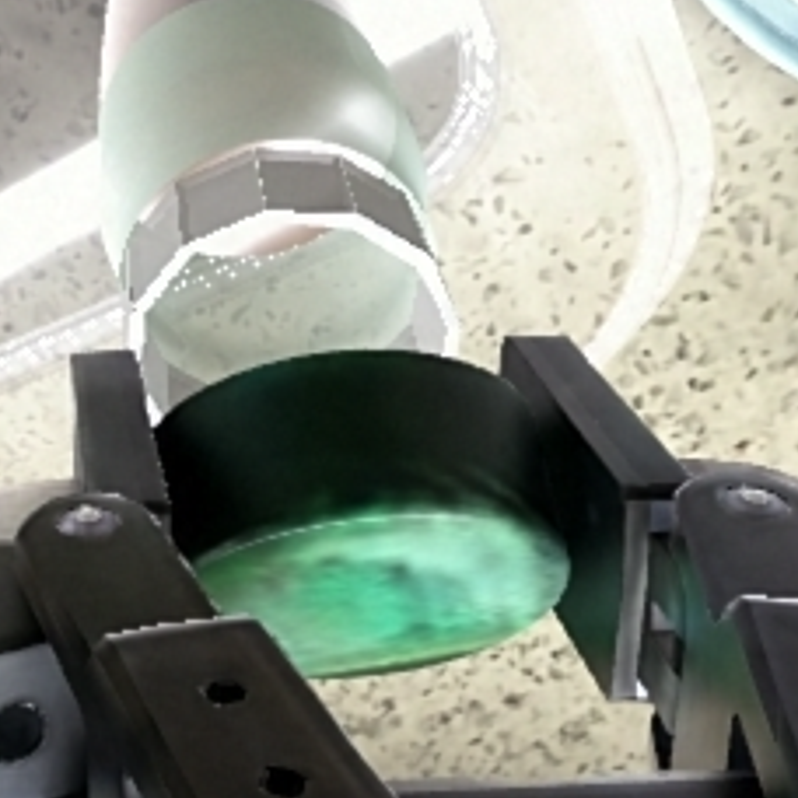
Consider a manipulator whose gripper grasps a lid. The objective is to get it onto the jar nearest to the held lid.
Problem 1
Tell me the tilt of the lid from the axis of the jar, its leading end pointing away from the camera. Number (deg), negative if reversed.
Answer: -23
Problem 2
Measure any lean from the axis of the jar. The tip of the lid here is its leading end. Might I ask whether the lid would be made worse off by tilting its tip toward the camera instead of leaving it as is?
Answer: Yes
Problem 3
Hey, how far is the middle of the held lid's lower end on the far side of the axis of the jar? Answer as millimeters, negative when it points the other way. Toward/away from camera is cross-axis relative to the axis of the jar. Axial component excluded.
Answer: +7.3
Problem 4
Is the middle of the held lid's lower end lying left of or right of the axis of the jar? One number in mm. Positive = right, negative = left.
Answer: +2.1
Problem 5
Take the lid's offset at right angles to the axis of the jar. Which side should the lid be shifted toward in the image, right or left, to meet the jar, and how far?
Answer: Left, 2.1 mm
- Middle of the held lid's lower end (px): (332, 451)
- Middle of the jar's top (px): (290, 354)
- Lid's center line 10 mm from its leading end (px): (346, 539)
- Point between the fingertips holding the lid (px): (312, 419)
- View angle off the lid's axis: 62°
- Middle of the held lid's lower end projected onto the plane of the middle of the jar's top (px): (321, 403)
